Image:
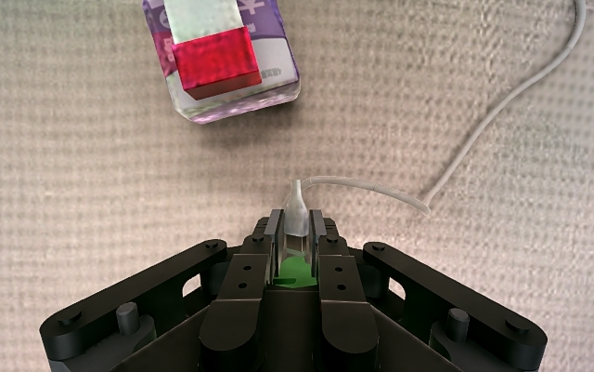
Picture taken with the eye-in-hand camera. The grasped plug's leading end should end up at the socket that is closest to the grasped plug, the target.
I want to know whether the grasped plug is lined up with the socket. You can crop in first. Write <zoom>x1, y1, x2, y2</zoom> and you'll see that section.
<zoom>200, 170, 350, 320</zoom>
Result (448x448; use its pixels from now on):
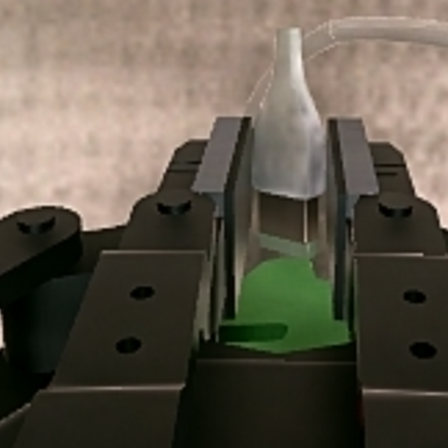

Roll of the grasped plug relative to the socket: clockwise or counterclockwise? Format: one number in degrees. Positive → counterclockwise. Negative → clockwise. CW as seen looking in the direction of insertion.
-29

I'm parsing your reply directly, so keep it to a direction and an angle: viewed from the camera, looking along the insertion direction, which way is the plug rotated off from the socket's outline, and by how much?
clockwise 29°

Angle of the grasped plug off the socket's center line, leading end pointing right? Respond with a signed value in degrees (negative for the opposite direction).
-6

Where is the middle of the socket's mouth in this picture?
[247, 332]

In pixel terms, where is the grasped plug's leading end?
[288, 251]

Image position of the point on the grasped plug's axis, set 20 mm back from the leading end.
[288, 151]

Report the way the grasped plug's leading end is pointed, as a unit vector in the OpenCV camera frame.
[0.00, 1.00, 0.08]

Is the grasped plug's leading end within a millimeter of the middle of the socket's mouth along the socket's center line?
no

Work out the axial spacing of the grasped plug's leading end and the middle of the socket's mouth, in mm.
14.8

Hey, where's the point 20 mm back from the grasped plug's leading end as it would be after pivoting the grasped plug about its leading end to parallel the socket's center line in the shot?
[277, 151]

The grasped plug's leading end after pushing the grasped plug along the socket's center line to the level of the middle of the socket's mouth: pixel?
[296, 324]
